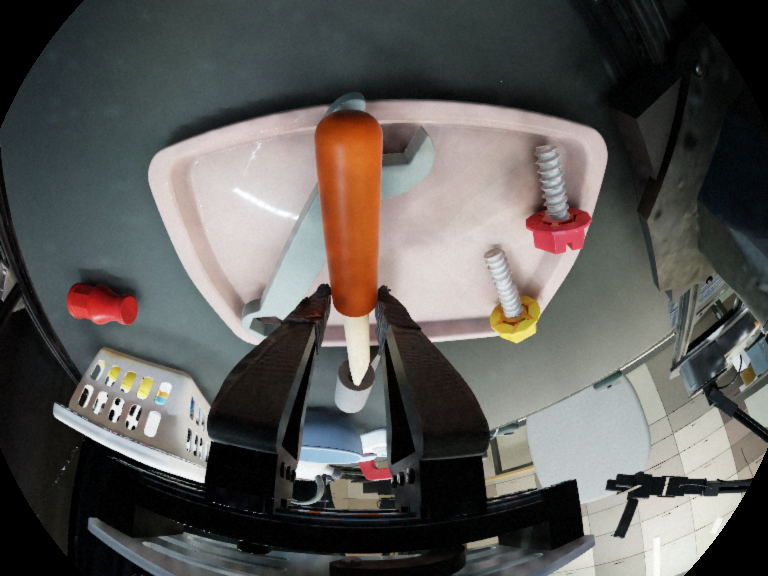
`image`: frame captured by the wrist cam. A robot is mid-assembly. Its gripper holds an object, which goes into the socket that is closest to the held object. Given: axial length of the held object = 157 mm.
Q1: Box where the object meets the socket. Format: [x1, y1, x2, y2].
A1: [330, 310, 430, 410]
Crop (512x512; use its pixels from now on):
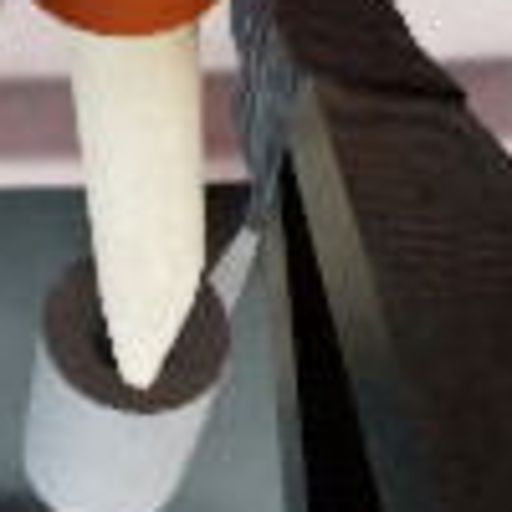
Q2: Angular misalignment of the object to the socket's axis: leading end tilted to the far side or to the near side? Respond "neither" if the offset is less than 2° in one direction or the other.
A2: far side
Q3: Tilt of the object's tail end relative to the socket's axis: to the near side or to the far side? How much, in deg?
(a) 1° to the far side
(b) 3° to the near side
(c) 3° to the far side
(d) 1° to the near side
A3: b
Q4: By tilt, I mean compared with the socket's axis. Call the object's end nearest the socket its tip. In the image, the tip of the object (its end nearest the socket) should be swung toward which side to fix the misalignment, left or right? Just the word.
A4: left
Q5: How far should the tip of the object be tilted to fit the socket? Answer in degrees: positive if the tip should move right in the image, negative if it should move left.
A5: -9°
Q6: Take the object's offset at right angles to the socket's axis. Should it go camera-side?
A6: No.
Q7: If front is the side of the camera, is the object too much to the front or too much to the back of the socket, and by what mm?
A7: Too much to the front, 3.2 mm.
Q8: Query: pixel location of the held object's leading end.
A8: x=156, y=344
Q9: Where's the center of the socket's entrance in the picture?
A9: x=137, y=328
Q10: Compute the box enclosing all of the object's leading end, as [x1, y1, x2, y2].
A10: [121, 299, 191, 391]
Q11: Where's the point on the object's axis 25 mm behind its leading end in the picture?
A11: x=149, y=251
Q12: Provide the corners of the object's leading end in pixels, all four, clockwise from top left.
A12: x=164, y=299, x=191, y=309, x=148, y=391, x=121, y=379
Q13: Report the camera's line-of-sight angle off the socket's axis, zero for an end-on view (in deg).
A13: 27
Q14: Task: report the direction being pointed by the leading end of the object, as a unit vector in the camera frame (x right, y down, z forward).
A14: [-0.04, 0.68, 0.73]
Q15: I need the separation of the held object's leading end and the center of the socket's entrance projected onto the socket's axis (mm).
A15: 3.3
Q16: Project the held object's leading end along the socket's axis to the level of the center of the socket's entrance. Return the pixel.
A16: x=153, y=355
